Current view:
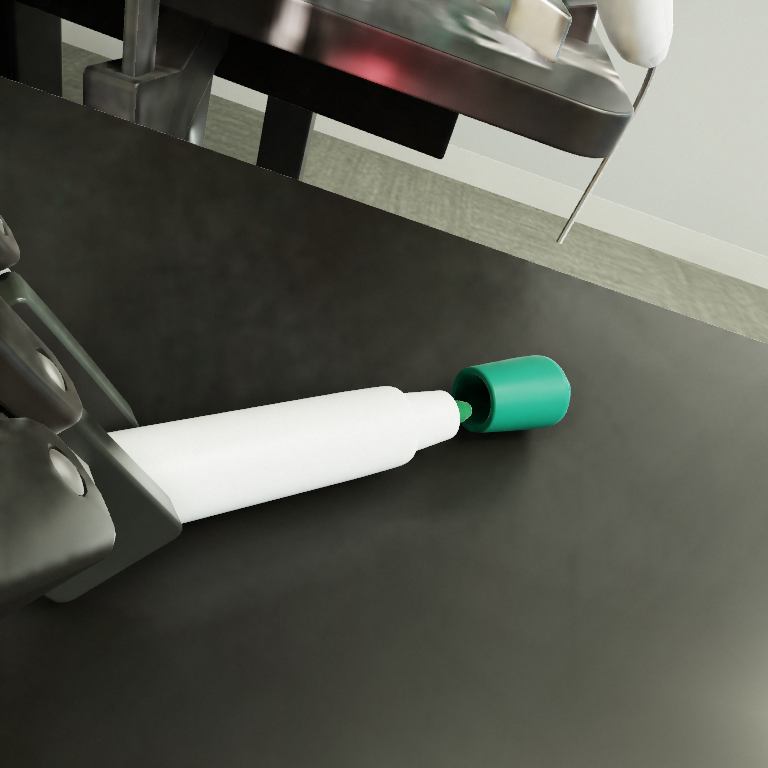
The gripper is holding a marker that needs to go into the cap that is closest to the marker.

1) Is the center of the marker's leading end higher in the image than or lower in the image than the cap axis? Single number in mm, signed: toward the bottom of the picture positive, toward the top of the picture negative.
2.0
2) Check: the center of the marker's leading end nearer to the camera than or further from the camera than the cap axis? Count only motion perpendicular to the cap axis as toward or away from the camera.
Nearer
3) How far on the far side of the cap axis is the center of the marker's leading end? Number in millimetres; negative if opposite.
-2.5
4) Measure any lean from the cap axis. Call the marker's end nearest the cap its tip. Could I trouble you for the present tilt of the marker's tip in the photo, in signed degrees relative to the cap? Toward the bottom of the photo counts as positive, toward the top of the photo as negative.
-3°
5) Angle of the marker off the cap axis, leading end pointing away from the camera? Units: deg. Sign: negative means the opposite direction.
4
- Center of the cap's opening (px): (471, 400)
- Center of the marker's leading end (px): (468, 409)
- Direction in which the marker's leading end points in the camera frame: [0.82, -0.14, 0.56]
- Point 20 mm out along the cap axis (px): (399, 409)
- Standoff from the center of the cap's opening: 3.3 mm
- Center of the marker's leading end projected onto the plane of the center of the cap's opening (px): (479, 407)
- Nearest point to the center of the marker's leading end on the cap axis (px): (460, 401)
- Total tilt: 5°
